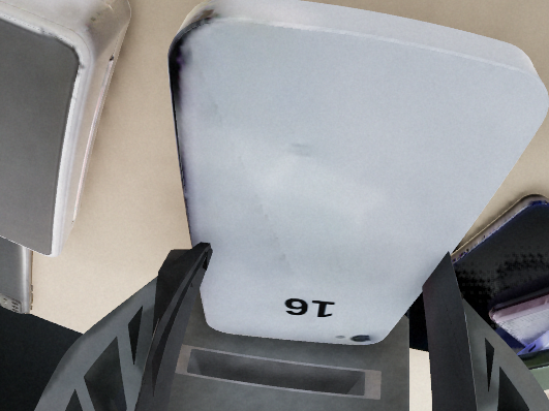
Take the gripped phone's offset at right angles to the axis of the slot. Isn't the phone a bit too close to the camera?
No

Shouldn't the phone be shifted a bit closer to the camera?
Yes

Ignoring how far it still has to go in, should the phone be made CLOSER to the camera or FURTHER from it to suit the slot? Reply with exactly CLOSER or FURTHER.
CLOSER

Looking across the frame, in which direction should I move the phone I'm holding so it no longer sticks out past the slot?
To the left.

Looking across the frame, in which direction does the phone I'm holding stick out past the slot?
To the right.

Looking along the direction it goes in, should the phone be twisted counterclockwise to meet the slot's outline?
No.
